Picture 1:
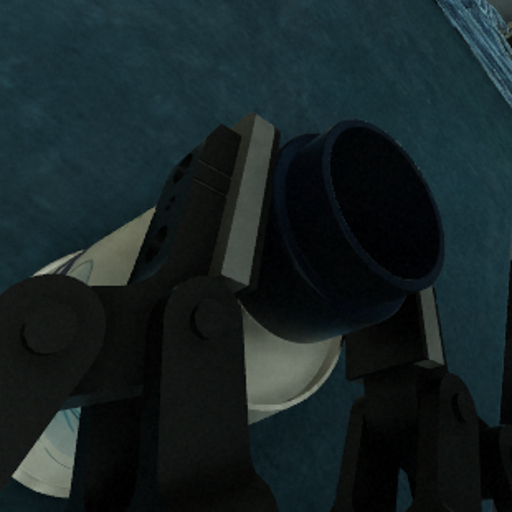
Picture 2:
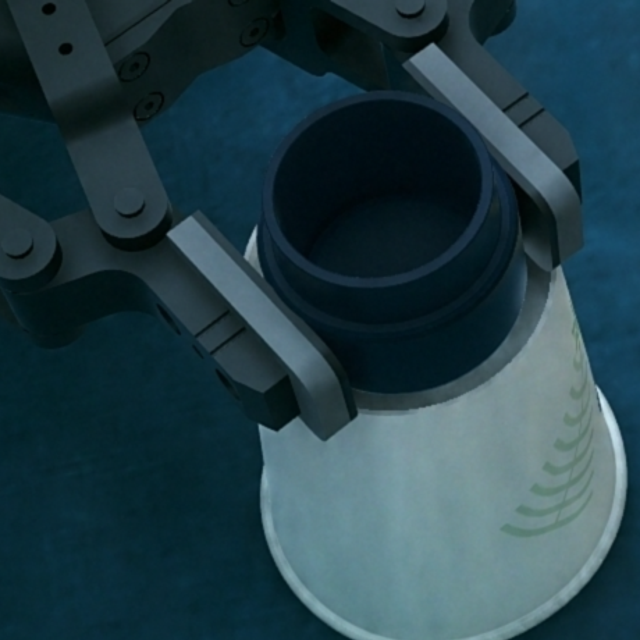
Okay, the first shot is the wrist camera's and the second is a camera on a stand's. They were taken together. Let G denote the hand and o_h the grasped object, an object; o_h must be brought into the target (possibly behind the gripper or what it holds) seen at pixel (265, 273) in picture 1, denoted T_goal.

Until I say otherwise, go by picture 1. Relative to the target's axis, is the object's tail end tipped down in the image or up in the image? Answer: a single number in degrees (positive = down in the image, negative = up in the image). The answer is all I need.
0.9
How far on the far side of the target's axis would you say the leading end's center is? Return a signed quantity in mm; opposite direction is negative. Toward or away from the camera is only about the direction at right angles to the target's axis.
5.4
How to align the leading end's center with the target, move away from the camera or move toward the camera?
Toward
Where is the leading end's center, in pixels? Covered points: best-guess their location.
(290, 249)
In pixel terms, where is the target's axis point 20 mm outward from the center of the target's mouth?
(323, 242)
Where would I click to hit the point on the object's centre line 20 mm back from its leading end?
(350, 217)
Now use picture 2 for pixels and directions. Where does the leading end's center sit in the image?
(401, 287)
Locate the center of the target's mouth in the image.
(397, 273)
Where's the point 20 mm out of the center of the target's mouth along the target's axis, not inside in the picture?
(383, 211)
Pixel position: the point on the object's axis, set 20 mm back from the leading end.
(386, 224)
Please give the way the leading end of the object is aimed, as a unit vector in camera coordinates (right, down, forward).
[0.14, 0.48, 0.86]
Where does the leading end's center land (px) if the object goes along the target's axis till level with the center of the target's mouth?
(404, 303)
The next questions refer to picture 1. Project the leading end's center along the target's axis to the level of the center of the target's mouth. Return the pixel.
(276, 256)
